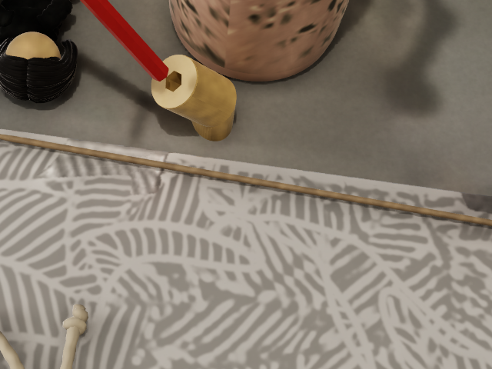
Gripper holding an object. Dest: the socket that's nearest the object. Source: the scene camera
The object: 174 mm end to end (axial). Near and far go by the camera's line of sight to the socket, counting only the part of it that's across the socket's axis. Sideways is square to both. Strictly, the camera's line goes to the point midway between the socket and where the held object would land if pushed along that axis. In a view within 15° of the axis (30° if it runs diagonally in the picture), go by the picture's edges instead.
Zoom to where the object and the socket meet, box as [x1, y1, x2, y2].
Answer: [110, 10, 210, 110]
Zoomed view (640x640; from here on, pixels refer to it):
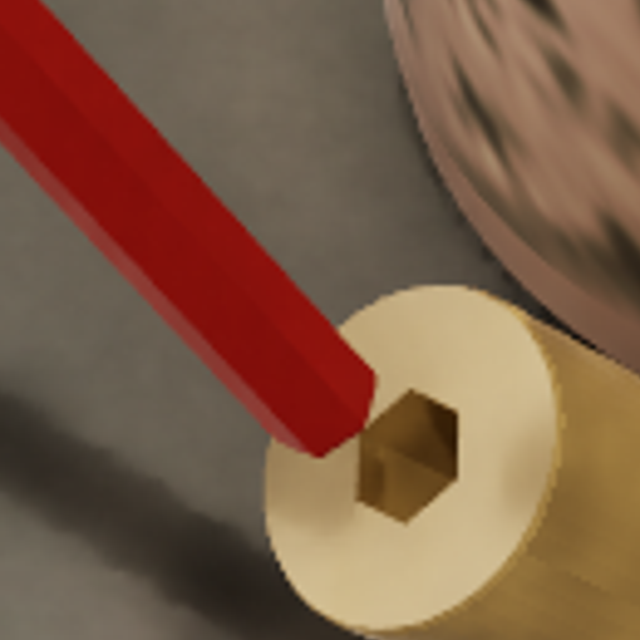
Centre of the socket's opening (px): (407, 456)
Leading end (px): (334, 416)
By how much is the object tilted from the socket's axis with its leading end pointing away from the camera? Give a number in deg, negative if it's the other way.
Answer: -11
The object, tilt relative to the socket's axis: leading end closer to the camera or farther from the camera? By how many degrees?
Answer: 11 deg closer
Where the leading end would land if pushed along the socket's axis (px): (429, 464)
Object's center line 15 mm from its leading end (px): (193, 261)
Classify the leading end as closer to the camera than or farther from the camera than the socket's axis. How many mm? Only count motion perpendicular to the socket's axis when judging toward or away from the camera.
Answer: 2 mm closer
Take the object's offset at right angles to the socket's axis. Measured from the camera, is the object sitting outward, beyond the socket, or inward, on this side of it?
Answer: Inward
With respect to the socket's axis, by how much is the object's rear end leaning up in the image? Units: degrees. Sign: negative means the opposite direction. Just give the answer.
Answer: 17
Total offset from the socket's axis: 2 mm
